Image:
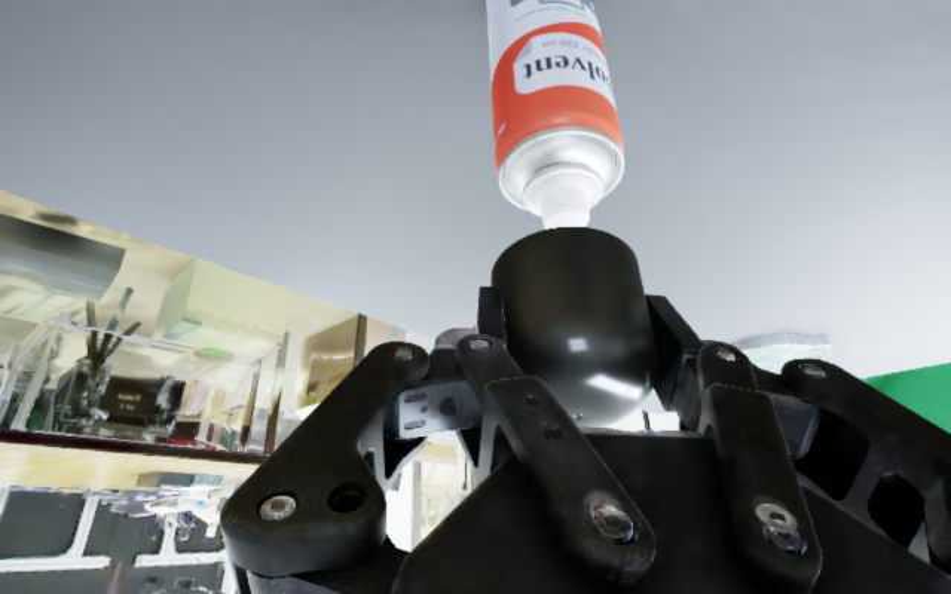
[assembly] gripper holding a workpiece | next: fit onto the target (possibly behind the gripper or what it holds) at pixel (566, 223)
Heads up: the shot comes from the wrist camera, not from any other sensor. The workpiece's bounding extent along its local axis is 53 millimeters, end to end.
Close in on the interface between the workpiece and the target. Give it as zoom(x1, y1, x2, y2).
zoom(410, 150, 750, 490)
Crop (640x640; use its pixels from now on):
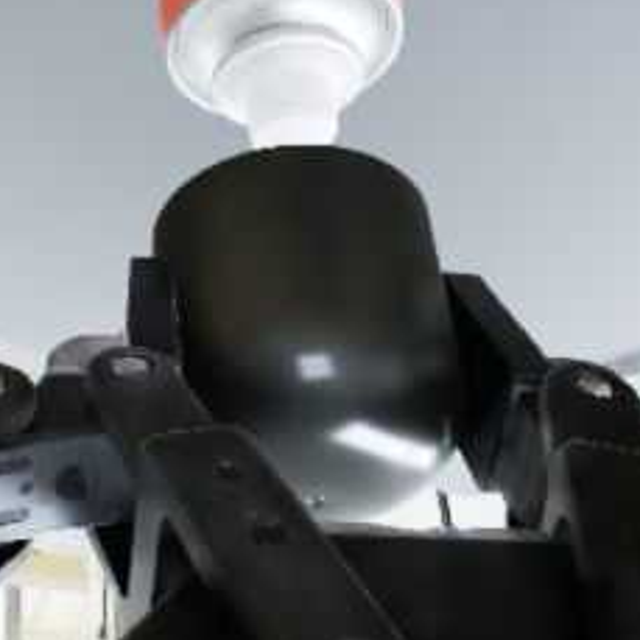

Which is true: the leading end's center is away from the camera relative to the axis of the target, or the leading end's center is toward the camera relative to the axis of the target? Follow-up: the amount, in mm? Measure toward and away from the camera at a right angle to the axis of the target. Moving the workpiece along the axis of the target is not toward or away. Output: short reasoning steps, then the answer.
Leading end at (288, 241), target at (293, 138)
Gap along the axis ≈ 25.3 mm
Pushed straight on, it lands at (275, 132)
Its miss has a component of 8.6 px toward the camera
Scale that way ≈ 2.75 px/mm
Offset = 8.6 / 2.75 = 3.1 mm
Answer: 3.1 mm toward

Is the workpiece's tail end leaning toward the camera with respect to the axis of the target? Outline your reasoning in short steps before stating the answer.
If it were straight, the workpiece would be seen about 62° from end-on
It's seen about 50° from end-on
Its tail end leans 62 - 50 = 12° toward the camera, so its leading end points away from the camera
Answer: yes

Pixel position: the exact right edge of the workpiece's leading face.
(429, 225)

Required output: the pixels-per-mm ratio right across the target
5.0

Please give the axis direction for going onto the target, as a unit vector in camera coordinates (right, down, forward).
[-0.03, -0.90, 0.44]

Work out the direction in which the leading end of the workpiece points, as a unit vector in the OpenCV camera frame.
[0.03, -0.79, 0.61]

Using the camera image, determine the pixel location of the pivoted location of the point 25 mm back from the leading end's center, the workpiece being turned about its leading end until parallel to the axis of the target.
(302, 364)
